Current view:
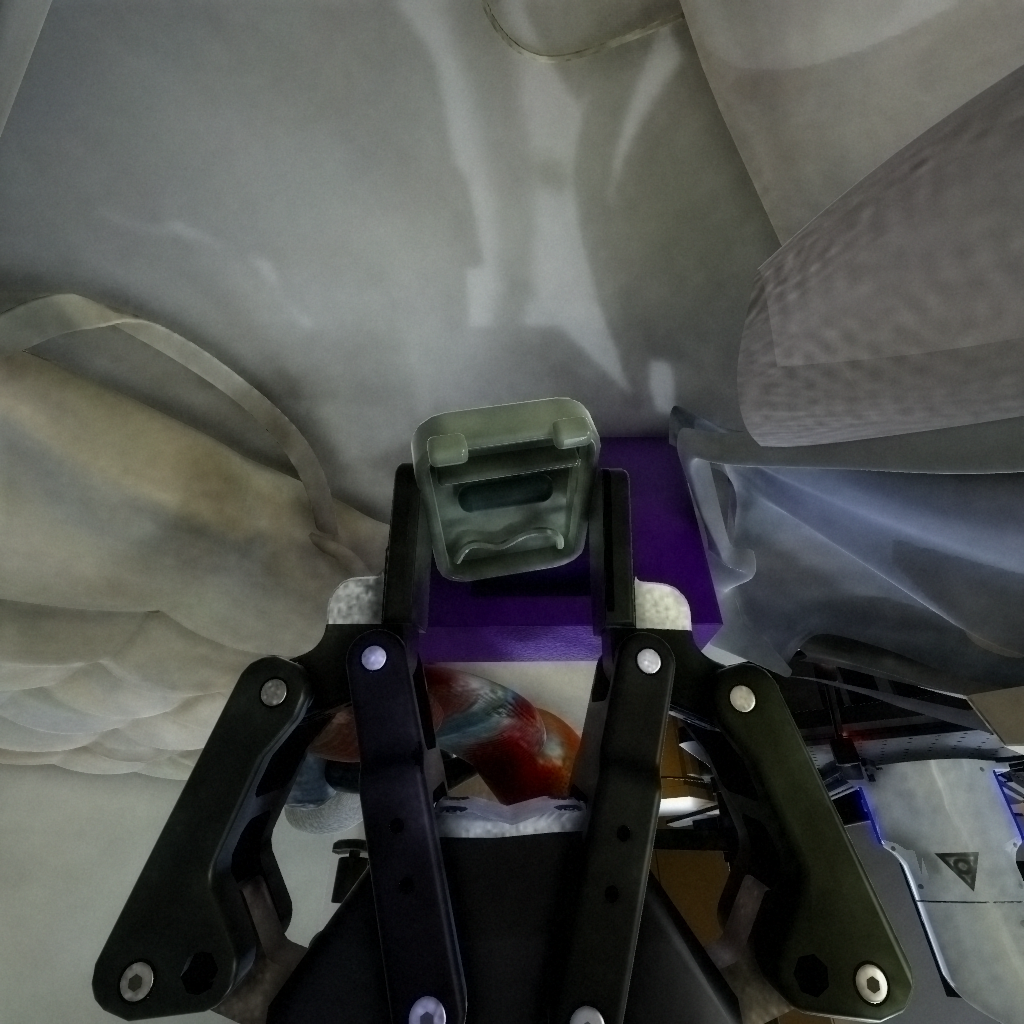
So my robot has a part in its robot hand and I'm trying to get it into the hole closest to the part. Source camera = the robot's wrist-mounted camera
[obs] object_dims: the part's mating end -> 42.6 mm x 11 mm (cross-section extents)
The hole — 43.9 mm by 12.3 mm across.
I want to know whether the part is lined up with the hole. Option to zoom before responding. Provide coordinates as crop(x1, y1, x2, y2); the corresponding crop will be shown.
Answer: crop(360, 380, 670, 690)
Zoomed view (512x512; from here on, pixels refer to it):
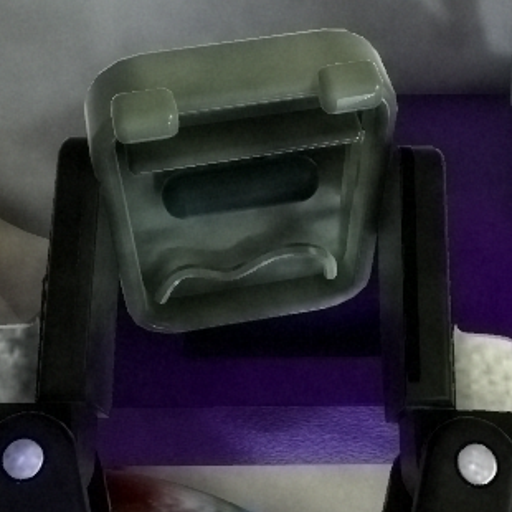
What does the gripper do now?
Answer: Tilt the part's rear end 4° to the near side, pivoting on its leading end. Turn it 11° clockwise, as seen from its rear end. Move the part 8.4 mm right and 1.1 mm to the near side. Then guide it straight in.
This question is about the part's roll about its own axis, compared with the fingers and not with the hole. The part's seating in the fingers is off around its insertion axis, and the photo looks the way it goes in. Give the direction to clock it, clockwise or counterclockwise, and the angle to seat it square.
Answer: clockwise, 11°
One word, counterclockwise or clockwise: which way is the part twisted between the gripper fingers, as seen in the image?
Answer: counterclockwise
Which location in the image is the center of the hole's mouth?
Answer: x=293, y=327
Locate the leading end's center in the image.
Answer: x=249, y=298
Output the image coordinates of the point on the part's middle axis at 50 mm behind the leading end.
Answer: x=245, y=97
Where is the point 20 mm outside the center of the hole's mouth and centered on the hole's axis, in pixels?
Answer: x=298, y=272
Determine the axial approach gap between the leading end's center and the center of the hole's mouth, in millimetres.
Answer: 8.6 mm
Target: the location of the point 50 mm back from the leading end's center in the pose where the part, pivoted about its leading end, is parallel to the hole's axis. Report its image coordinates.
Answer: x=248, y=114
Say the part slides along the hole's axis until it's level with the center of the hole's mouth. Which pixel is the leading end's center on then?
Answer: x=249, y=320
